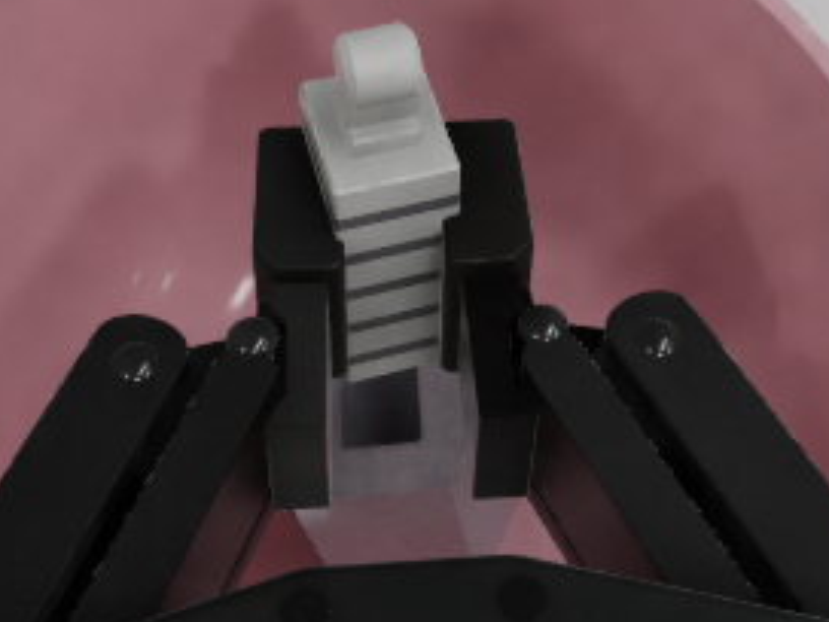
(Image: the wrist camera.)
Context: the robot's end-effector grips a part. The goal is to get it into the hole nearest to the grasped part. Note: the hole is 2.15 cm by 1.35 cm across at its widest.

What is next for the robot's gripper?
Swing the part's back end 10° left and 7° towards the camera, pivoting on its leading end. Twist it 13° clockwise, as seen from its back end. Shift the part 4.3 mm left and 9.3 mm away from the camera. Then guide it straight in.
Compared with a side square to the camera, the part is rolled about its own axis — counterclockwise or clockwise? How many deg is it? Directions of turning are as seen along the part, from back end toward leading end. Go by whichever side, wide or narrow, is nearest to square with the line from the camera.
counterclockwise, 14°
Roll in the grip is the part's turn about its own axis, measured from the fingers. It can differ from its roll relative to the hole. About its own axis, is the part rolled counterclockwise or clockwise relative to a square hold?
counterclockwise
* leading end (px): [379, 292]
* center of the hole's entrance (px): [365, 366]
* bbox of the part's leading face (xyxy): [303, 207, 460, 385]
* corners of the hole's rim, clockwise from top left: [311, 295], [412, 284], [421, 441], [315, 452]
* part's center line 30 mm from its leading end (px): [378, 109]
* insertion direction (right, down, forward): [0.08, 0.56, 0.83]
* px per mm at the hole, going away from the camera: 7.2
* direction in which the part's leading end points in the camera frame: [-0.04, 0.69, 0.73]
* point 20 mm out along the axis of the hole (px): [341, 302]
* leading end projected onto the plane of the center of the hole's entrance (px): [419, 419]
